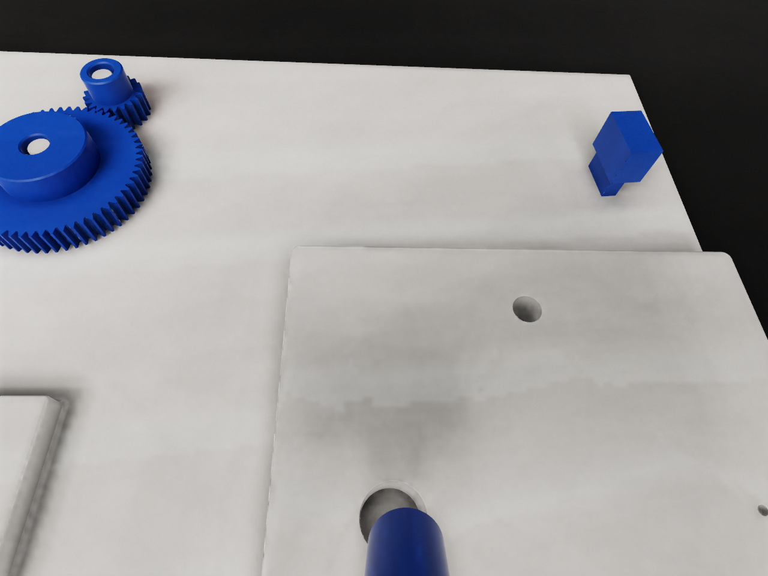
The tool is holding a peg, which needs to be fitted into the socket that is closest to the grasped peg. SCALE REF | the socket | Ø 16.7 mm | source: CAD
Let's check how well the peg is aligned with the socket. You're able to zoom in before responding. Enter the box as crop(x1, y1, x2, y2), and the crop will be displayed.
crop(330, 396, 510, 576)
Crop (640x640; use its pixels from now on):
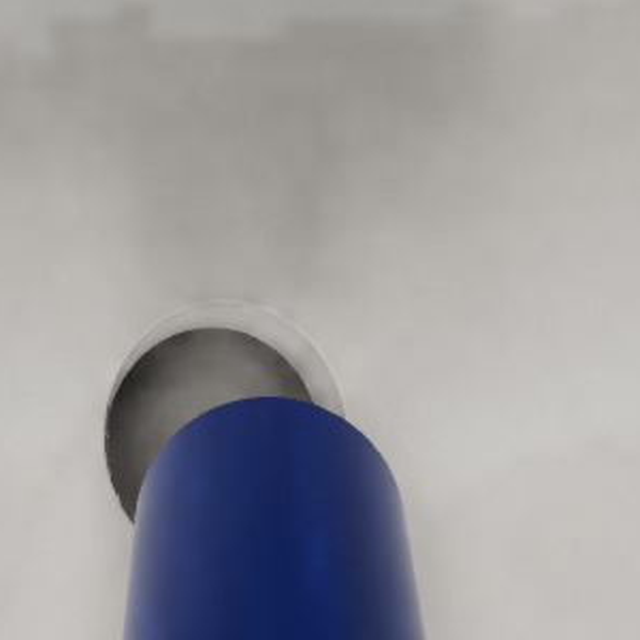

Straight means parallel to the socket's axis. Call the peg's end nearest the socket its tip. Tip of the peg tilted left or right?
Right

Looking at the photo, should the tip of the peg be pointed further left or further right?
It should be pointed further left.

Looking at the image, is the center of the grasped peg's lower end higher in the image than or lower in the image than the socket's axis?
lower

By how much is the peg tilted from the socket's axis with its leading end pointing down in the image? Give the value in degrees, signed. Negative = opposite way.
-31

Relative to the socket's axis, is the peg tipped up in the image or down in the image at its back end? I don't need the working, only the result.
down
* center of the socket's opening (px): (225, 432)
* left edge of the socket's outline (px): (104, 431)
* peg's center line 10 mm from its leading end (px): (273, 630)
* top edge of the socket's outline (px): (224, 302)
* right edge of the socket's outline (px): (346, 432)
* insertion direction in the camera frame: [-0.05, 0.49, 0.87]
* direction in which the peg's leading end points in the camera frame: [0.03, -0.03, 1.00]

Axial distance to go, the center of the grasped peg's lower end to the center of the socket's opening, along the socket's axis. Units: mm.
Unclear from nearly end-on: roughly 13 to 27 mm. A look from the side would help.
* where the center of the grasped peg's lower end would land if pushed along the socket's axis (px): (247, 530)
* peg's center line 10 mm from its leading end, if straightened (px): (287, 520)
